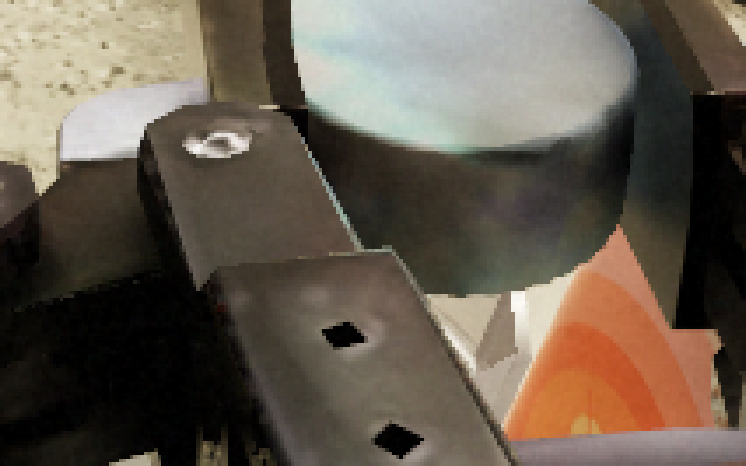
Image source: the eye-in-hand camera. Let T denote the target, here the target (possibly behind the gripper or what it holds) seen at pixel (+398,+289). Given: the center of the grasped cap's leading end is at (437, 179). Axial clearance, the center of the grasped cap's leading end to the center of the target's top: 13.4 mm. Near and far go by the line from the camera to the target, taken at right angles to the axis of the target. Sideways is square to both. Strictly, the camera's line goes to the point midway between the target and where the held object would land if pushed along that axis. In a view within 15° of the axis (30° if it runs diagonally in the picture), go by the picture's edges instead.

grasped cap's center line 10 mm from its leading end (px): (445, 86)
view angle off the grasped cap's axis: 54 degrees
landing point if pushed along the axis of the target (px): (395, 285)
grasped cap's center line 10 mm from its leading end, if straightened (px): (471, 94)
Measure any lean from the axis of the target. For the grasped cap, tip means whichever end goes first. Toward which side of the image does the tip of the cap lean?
Right
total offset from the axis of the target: 0.05 cm
